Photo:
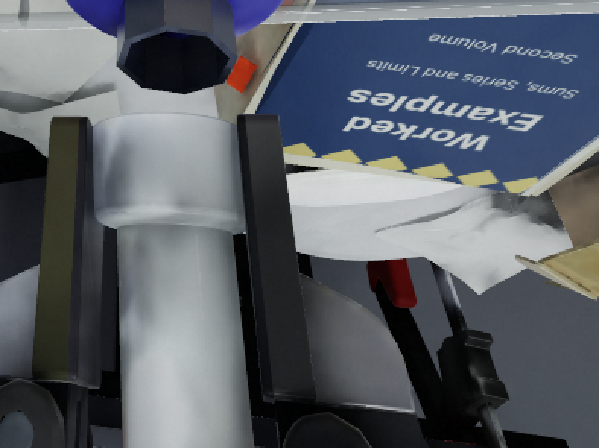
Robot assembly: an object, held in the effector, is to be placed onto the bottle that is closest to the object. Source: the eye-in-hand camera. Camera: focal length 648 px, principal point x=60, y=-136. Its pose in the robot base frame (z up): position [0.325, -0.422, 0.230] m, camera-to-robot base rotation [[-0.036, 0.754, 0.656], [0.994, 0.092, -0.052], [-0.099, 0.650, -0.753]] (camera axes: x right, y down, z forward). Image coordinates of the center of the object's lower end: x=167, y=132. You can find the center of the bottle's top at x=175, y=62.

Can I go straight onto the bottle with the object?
No. Swing the object's back end 13° toward the viewer, pivoting on its leading end. Shift the object 1.9 mm to the right and 7.9 mm toward the viewer. Then guide it straight on.

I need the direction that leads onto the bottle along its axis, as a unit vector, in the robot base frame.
[0.00, 0.00, -1.00]

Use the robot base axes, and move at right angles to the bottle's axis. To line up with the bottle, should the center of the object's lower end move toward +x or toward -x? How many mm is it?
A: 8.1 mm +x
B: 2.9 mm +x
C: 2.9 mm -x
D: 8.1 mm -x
D

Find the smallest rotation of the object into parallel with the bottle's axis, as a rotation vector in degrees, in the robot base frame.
[2, -13, 0]

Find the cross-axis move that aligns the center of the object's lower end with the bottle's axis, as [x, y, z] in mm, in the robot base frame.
[-8.1, 0.6, 0.0]

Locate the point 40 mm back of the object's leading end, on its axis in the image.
x=176, y=413

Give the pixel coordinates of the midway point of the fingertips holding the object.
x=167, y=133

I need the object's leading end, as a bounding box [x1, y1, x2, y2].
[91, 110, 245, 150]

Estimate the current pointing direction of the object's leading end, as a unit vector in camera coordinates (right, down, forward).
[0.06, -0.81, 0.59]

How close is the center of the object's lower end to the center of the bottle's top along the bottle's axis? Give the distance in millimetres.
9.7 mm

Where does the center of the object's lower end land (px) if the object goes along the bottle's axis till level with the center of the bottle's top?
x=166, y=84

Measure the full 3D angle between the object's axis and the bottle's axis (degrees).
13°
